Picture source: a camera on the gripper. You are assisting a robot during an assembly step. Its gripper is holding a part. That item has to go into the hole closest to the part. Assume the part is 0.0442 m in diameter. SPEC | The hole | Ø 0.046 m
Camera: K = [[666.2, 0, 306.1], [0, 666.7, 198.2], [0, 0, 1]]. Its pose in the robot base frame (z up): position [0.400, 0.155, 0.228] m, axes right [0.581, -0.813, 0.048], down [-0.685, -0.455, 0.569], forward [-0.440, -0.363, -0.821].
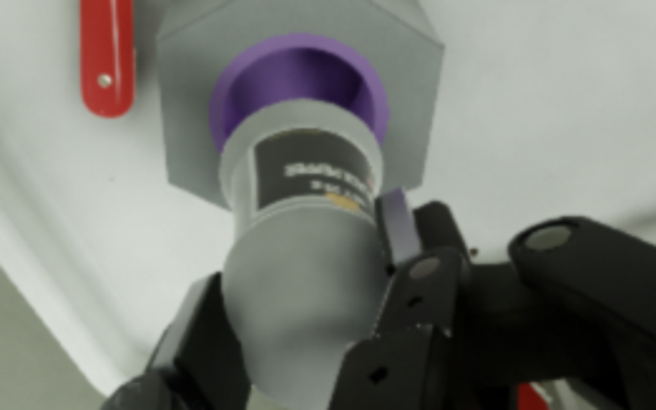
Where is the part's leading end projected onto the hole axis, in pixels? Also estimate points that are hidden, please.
[302, 161]
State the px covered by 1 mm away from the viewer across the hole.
3.0
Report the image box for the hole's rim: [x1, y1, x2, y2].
[222, 47, 375, 183]
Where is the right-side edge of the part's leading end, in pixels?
[381, 164]
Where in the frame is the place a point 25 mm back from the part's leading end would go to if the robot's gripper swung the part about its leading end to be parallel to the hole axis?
[305, 226]
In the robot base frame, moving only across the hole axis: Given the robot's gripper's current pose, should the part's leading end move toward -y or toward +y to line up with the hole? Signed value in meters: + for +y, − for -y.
0.002
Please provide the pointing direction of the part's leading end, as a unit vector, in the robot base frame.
[-0.01, 0.00, -1.00]
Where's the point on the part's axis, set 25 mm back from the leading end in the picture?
[306, 225]
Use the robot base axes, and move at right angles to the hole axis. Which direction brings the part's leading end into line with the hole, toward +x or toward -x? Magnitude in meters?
+x, 0.003 m
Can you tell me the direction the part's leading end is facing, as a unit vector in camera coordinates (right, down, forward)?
[-0.05, -0.56, 0.82]
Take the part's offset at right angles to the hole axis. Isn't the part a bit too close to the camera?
No
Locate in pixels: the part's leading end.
[301, 171]
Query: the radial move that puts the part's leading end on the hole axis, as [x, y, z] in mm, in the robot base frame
[2.7, 1.5, 0.0]
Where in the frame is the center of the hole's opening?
[299, 119]
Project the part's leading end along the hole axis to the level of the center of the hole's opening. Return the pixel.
[298, 129]
